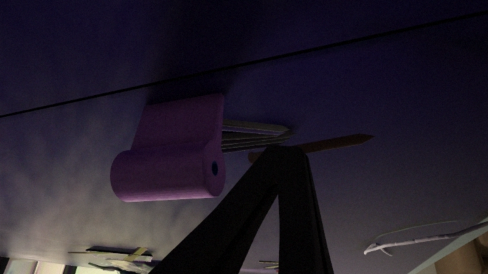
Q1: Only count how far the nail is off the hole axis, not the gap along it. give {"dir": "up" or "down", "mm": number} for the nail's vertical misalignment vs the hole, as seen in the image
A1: {"dir": "up", "mm": 2.9}
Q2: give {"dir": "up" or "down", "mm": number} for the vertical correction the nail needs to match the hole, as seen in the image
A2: {"dir": "down", "mm": 2.9}
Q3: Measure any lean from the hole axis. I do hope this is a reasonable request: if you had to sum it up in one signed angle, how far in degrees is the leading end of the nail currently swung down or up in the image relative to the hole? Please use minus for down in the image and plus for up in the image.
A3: -4°
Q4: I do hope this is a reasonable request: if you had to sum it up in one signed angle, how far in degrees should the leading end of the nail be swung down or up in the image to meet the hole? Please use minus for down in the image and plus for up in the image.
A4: +4°
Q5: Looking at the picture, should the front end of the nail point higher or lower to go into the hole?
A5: higher
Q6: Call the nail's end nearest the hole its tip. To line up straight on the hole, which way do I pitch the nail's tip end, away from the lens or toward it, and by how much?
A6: Toward the lens, 8°
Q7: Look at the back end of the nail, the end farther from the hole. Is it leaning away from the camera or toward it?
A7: Toward it
